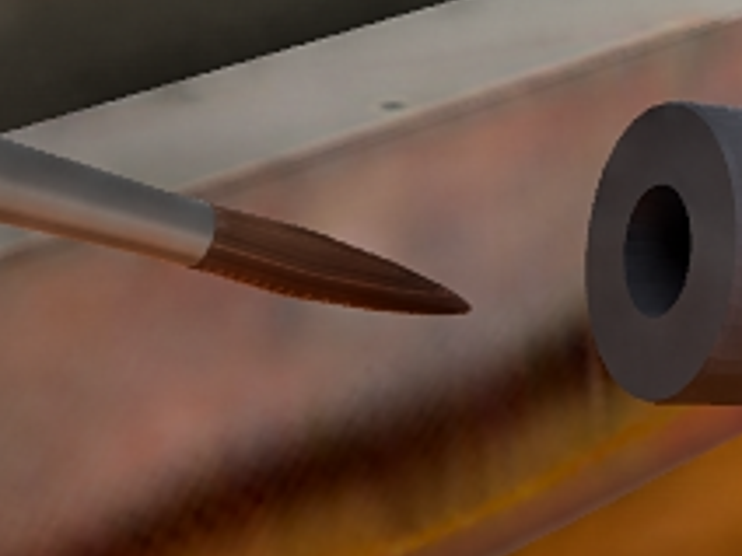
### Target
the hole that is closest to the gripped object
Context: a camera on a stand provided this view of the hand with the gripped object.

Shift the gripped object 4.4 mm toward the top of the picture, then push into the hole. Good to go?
No. Tilt the gripped object's back end 11° toward the bottom of the picture and 7° further from the camera, pivoting on its leading end. Then make that move, and push it straight in.
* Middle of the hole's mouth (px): [656, 250]
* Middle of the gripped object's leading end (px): [469, 309]
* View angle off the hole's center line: 60°
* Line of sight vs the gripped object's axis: 58°
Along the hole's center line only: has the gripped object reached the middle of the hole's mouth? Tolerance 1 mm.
No
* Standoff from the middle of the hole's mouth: 13.2 mm
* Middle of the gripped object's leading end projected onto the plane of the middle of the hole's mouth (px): [652, 316]
